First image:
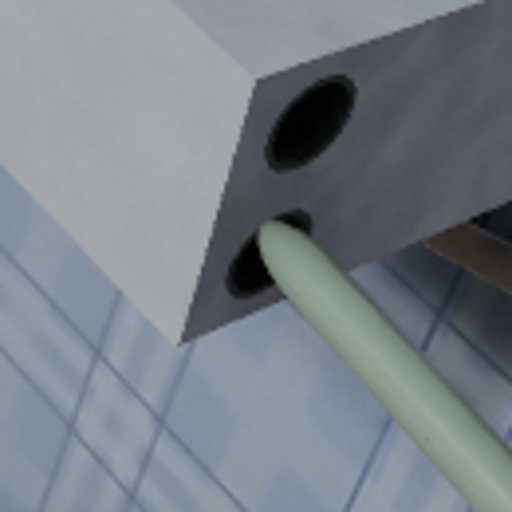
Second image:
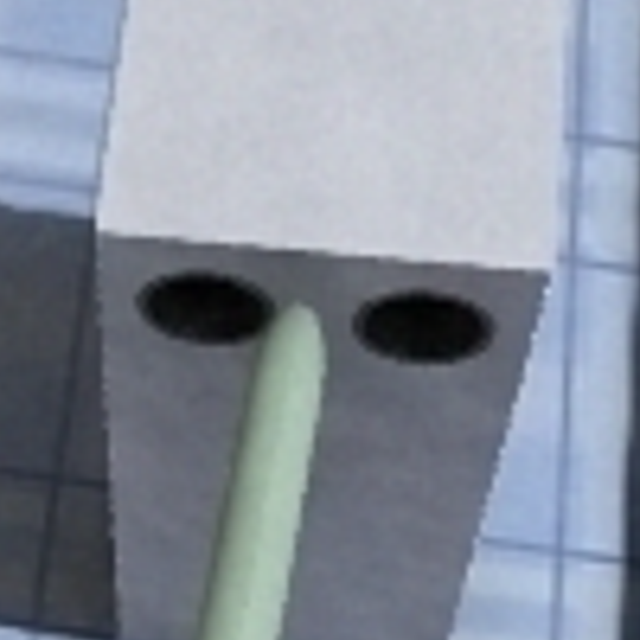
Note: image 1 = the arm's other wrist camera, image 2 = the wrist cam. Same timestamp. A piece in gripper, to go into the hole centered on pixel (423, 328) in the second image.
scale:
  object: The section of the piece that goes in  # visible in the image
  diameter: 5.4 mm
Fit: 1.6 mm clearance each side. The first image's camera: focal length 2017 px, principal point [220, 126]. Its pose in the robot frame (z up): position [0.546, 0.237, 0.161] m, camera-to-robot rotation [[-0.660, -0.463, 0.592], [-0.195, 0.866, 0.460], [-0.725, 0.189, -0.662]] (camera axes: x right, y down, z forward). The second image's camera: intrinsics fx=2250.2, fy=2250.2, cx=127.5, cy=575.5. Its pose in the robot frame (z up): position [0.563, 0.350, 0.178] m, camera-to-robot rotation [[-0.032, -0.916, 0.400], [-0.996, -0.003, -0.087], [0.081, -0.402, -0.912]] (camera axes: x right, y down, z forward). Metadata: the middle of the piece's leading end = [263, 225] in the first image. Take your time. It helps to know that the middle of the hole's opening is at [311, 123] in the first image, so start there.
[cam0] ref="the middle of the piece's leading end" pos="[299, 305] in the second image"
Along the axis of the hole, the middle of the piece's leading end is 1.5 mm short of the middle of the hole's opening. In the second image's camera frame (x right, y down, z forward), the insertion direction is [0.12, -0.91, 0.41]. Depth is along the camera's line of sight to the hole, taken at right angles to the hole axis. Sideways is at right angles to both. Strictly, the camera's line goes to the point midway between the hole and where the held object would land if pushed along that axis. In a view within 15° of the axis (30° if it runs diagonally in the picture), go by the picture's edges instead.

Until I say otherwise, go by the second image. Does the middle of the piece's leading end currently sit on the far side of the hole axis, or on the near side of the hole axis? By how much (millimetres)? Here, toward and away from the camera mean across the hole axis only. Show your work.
The second image: leading end at [299, 305], hole at [423, 328]
The first image: leading end at [263, 225], hole at [311, 123]
Let g be the gap along the axis, d the offset away from the second image's camera, and s the offset to the right in the second image
s ≈ -8.8 mm
In the second image it looks -1.1 mm out along the axis: 0.86 g + 0.52 d + 0.02 s = -1.1
In the first image it looks 9.3 mm across the axis (down is positive): -0.71 d - 0.71 s = 9.3
Solving: g = 1.5 mm, d = -4.3 mm
So: 4.3 mm to the near side
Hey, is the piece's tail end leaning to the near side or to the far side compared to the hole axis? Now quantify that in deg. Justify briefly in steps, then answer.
If it were straight, the piece would be seen about 59° from end-on
It's seen about 58° from end-on
Its tail end leans 59 - 58 = 1° to the near side, so its leading end points to the far side
So: 1° to the near side
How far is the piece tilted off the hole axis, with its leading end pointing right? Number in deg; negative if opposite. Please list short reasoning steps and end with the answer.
Leading end at [299, 305]
10 mm back along its center line: [275, 429]
If it were straight, that would be at [286, 431]
The difference has a component of 11.3 px left
At about 14.77 px/mm, that's 11.3 / 14.77 = 0.8 mm
Its tail end leans asin(0.8 / 10) = 5° that way, so its leading end points right
So: +5
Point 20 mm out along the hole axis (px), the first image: [471, 268]
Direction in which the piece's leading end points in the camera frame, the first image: [-0.59, -0.65, 0.48]
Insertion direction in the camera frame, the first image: [-0.62, -0.59, 0.52]
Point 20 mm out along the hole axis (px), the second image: [404, 583]
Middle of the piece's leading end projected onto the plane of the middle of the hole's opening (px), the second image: [301, 286]
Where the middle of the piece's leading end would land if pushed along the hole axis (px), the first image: [252, 214]
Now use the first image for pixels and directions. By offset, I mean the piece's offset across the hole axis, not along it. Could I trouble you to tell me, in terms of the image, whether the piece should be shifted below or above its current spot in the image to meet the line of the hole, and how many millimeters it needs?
Above, 9.2 mm
